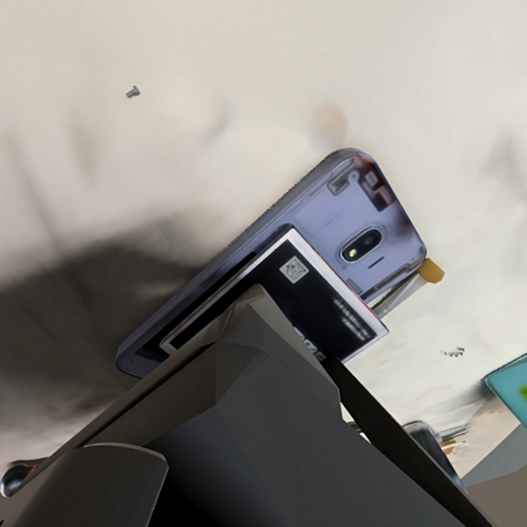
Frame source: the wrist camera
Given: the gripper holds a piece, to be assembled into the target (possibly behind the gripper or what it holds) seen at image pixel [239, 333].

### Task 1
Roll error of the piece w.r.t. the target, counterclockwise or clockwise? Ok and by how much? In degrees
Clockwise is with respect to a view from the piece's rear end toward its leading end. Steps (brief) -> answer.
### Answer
Across its leading end, its midline runs from (211, 380) to (342, 277)
Matched to the target, that would run from (210, 379) to (342, 278)
So it's rolled about 1° counterclockwise
Answer: 1 degree counterclockwise
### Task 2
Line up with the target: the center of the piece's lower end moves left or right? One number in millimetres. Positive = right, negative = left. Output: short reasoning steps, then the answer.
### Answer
Leading end at (271, 332), target at (239, 333)
Gap along the axis ≈ 15.1 mm
Pushed straight in, it lands at (264, 308)
Its miss has a component of 30.1 px right
Scale that way ≈ 2.0 px/mm
Offset = 30.1 / 2.0 = 15.0 mm
Answer: -15.0
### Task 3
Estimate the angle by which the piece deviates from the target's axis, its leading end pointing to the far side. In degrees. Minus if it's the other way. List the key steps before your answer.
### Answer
Leading end at (271, 332)
10 mm back along its center line: (271, 346)
If it were straight, that would be at (277, 351)
The difference has a component of 4.5 px to the near side
At about 1.43 px/mm, that's 4.5 / 1.43 = 3.1 mm
Its rear end leans asin(3.1 / 10) = 18° that way, so its leading end points to the far side
Answer: 18
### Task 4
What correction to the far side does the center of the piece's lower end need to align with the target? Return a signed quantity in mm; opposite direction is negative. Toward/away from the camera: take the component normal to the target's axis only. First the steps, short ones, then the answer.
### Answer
Leading end at (271, 332), target at (239, 333)
Gap along the axis ≈ 15.1 mm
Pushed straight in, it lands at (264, 308)
Its miss has a component of 18.2 px to the near side
Scale that way ≈ 1.33 px/mm
Offset = 18.2 / 1.33 = 13.7 mm
Answer: 13.7
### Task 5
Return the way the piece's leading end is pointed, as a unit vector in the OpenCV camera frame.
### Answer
[0.02, -0.34, 0.94]
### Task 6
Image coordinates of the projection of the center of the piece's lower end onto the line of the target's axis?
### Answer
(243, 358)
